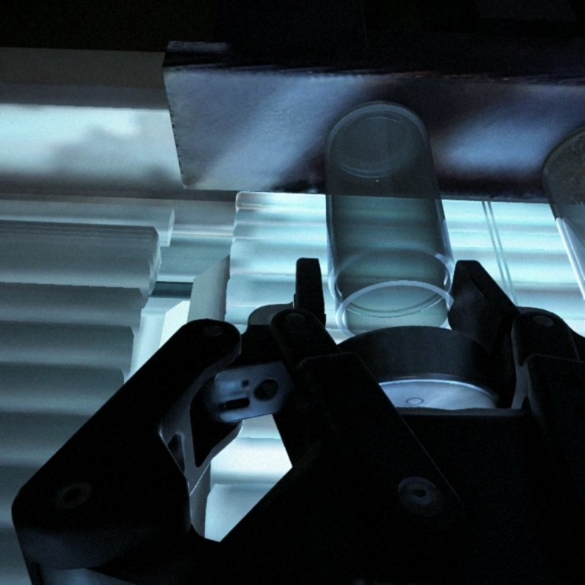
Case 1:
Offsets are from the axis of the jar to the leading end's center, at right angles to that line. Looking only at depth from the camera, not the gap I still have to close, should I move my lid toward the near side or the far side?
Toward the far side.
